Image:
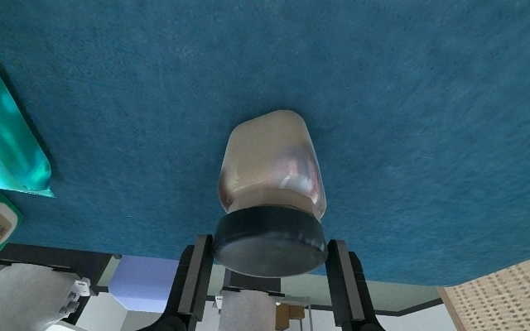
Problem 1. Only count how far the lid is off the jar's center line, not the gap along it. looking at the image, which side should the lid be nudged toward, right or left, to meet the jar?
right
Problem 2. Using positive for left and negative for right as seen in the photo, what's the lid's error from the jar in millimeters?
+2 mm
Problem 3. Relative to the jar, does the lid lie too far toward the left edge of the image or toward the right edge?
It lies too far toward the left edge.
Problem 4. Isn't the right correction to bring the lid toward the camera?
No
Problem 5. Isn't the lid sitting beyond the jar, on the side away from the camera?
No
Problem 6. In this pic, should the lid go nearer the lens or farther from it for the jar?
Farther
